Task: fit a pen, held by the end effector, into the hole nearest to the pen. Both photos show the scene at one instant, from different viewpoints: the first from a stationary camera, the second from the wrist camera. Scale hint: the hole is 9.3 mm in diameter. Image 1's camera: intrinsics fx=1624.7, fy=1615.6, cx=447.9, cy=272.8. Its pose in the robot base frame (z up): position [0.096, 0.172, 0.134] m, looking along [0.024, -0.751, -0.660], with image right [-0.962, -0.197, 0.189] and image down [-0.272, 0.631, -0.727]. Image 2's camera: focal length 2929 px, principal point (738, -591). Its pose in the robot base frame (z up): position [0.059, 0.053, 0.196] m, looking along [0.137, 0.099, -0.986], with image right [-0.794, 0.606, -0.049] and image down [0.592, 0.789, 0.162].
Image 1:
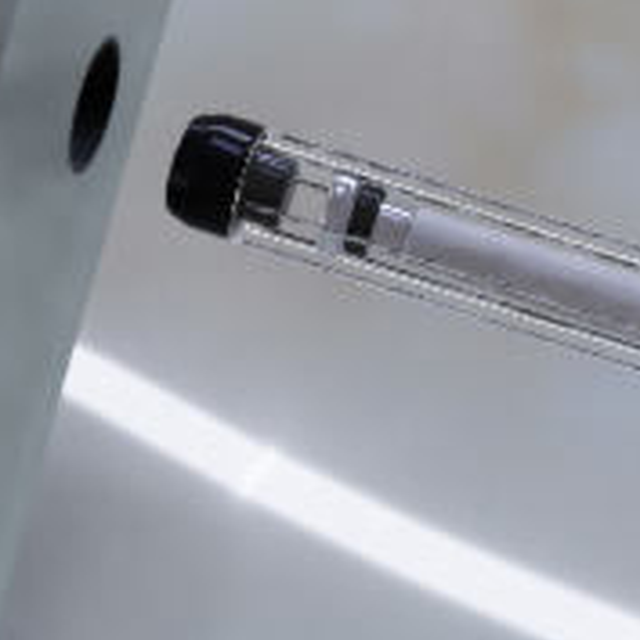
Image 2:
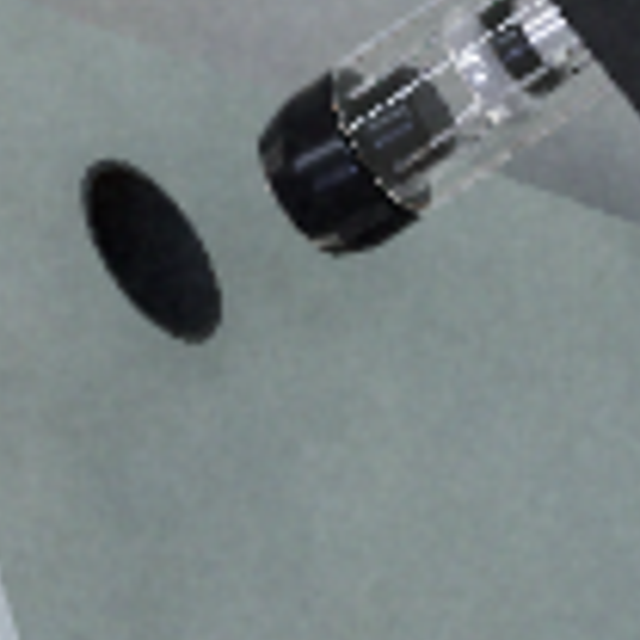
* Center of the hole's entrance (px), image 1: (95, 105)
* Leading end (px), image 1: (182, 162)
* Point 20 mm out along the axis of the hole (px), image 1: (363, 180)
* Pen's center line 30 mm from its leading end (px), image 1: (584, 291)
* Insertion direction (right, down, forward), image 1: [-0.96, -0.27, 0.02]
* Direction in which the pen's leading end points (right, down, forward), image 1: [-0.95, -0.31, 0.04]
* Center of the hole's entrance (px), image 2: (152, 249)
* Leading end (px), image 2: (301, 193)
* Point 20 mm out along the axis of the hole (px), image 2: (469, 21)
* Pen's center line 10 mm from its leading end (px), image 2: (463, 83)
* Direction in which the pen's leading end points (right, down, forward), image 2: [-0.81, 0.57, 0.11]
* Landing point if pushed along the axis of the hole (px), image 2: (187, 275)
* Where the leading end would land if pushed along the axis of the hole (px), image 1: (83, 134)

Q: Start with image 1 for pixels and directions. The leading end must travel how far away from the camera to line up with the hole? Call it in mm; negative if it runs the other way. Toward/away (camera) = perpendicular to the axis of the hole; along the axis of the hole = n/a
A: 1

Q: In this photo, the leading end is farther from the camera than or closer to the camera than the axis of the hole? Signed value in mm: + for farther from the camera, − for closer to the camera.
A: -1

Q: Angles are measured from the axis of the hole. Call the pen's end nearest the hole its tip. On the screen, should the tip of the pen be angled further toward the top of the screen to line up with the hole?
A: No

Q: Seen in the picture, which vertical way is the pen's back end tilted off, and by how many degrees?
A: Down, 2.1°

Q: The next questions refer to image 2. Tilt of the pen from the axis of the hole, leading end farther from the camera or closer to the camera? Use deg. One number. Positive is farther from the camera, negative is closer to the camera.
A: -1.5
